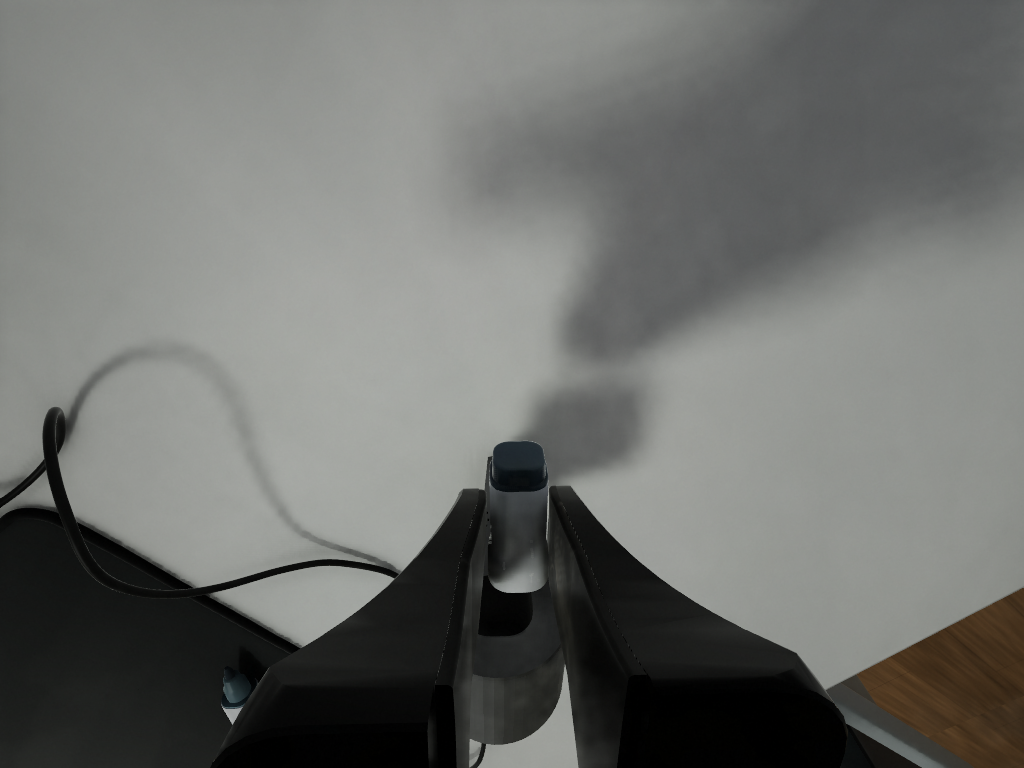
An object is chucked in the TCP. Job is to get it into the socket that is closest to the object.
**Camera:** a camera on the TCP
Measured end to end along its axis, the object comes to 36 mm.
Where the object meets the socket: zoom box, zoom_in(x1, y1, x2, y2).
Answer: zoom_in(380, 410, 670, 700)
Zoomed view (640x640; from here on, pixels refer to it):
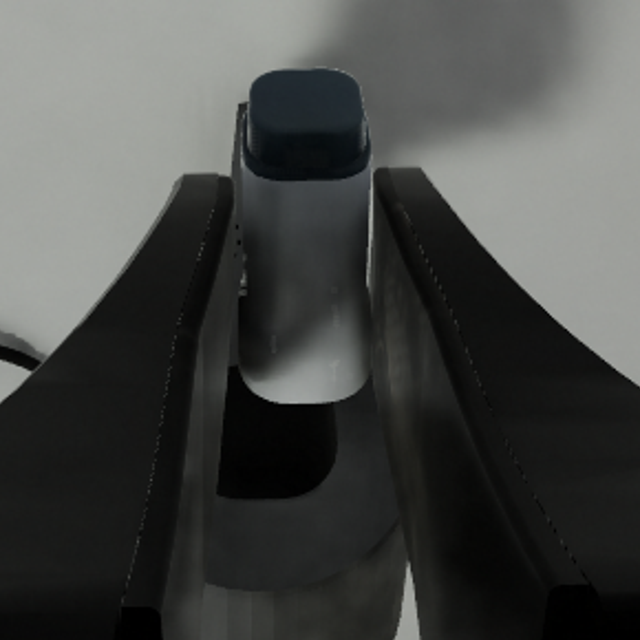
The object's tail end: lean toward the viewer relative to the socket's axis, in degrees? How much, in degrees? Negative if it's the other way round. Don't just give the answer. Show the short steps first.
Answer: If it were straight, the object would be seen about 39° from end-on
It's seen about 41° from end-on
Its tail end leans 41 - 39 = 2° away from the viewer, so its leading end points toward the viewer
Final answer: -2
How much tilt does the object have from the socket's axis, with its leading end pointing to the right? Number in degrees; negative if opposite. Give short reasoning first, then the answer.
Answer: Leading end at x=304, y=347
30 mm back along its center line: x=305, y=144
If it were straight, that would be at x=311, y=151
The difference has a component of 5.4 px to the left
At about 9.58 px/mm, that's 5.4 / 9.58 = 0.6 mm
Its tail end leans asin(0.6 / 30) = 1° that way, so its leading end points to the right
Final answer: 1
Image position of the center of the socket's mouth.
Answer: x=261, y=427
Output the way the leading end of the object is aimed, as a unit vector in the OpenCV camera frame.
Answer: [0.00, 0.89, 0.45]
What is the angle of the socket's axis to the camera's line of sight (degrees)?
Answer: 35
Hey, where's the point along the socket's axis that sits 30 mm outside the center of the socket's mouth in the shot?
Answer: x=262, y=253
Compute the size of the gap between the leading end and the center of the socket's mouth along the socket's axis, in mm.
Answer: 14.7
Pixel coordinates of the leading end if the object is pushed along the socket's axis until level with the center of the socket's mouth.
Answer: x=301, y=427
